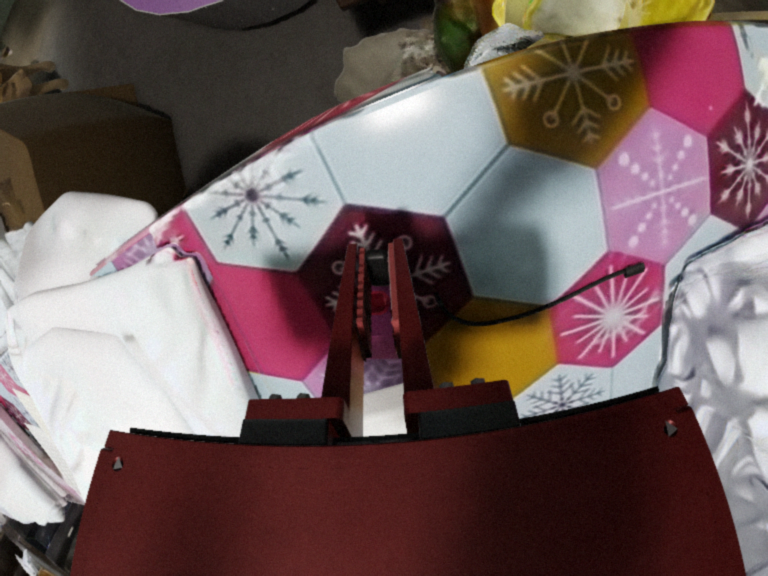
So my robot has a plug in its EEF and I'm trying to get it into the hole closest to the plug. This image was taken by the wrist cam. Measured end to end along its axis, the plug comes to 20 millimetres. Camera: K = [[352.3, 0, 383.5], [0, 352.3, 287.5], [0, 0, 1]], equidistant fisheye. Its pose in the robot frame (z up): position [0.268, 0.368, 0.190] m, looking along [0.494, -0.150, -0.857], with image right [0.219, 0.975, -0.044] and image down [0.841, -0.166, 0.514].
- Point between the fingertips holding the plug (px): [378, 263]
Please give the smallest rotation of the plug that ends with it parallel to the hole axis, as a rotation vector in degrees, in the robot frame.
[3, 4, 6]
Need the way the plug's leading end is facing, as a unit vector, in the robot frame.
[0.94, -0.11, -0.34]
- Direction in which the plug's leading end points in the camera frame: [0.12, 0.63, 0.77]
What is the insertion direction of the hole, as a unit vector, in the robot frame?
[0.91, 0.00, -0.41]
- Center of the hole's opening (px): [370, 303]
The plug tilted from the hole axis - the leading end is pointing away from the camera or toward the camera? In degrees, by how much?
Toward, 2°
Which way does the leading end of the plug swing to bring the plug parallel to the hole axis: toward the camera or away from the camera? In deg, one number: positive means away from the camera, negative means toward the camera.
2
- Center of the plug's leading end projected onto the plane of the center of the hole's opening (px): [386, 296]
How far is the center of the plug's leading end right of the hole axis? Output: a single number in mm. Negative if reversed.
8.1
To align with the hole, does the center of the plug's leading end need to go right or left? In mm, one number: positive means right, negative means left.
-8.1
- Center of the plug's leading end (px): [381, 283]
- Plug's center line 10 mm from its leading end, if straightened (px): [376, 269]
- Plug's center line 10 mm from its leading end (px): [378, 267]
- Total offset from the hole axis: 8.1 mm
